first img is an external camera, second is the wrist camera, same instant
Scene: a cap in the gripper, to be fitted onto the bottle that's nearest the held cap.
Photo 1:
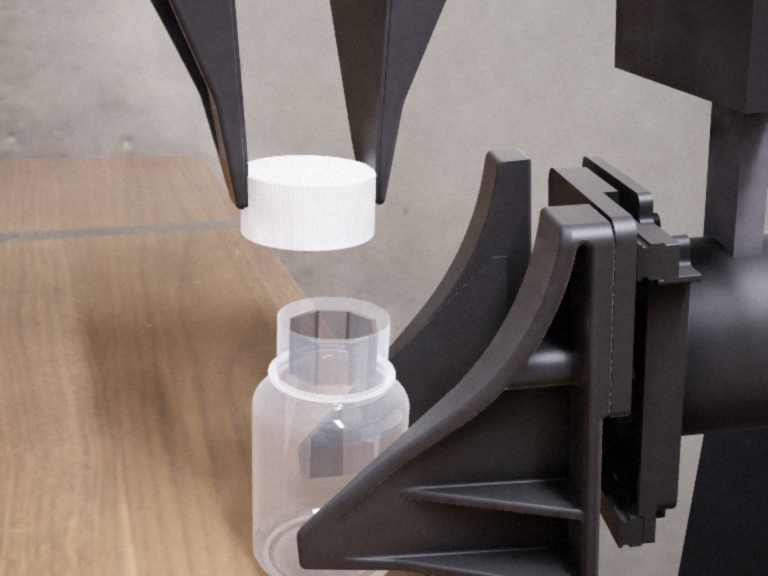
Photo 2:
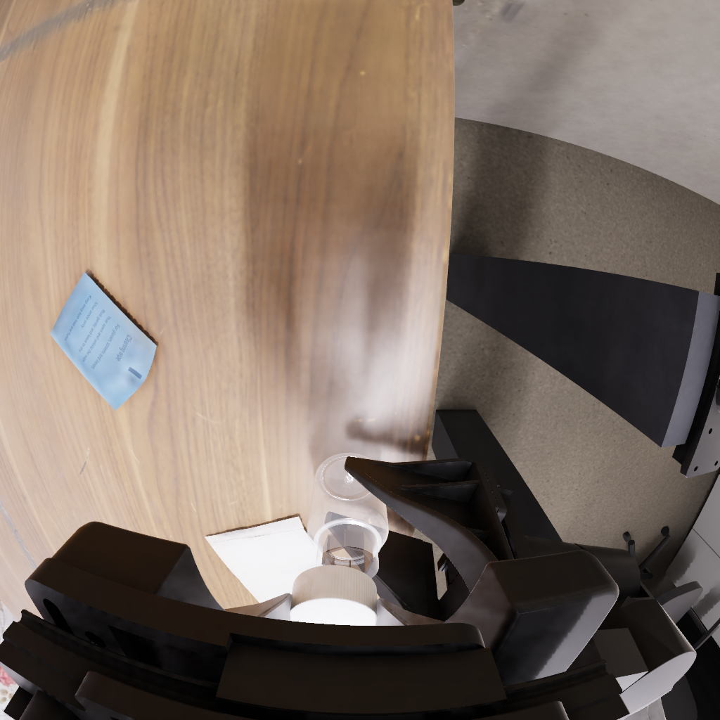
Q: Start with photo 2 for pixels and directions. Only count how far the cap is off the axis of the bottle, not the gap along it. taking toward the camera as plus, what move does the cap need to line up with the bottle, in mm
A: -9.1 mm
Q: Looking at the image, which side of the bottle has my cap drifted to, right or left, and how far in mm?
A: Left, 5.4 mm
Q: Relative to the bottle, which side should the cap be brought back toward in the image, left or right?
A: Right
